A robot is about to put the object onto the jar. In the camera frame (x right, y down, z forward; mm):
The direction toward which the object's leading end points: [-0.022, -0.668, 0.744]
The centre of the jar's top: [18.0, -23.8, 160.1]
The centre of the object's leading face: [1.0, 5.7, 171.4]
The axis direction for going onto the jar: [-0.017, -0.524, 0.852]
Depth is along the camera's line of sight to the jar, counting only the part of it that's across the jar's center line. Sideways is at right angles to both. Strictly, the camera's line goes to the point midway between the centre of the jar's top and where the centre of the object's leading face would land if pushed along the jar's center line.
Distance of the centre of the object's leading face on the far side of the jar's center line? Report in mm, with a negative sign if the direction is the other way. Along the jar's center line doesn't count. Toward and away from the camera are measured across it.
28.2

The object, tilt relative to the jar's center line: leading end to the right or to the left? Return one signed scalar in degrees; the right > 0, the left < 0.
1.2

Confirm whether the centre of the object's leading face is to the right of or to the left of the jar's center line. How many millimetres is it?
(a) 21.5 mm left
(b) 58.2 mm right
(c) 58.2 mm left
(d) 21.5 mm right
a

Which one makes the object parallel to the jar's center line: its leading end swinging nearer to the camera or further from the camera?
Further
